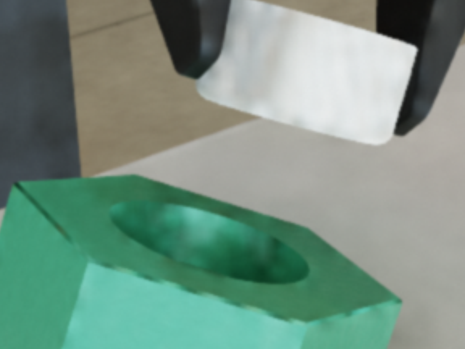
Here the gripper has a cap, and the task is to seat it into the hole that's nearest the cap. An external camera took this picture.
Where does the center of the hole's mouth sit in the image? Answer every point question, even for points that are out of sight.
(212, 241)
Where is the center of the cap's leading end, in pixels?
(292, 122)
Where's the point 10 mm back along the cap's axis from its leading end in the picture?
(306, 69)
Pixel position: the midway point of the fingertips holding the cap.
(299, 94)
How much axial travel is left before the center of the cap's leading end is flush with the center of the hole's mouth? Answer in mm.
27.4 mm
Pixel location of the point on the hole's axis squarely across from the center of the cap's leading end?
(255, 106)
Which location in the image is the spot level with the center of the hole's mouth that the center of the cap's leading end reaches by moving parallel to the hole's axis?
(248, 257)
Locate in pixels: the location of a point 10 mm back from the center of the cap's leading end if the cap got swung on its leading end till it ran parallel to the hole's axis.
(309, 71)
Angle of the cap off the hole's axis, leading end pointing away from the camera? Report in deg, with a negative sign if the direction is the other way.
-8
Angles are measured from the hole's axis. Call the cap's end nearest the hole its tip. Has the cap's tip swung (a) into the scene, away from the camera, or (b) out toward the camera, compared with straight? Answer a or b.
b
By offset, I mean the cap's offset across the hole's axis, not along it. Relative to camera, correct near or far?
Far
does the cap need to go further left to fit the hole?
yes
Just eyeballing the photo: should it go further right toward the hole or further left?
It should go further left.
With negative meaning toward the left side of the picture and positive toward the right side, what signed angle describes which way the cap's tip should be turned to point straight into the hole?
-3°
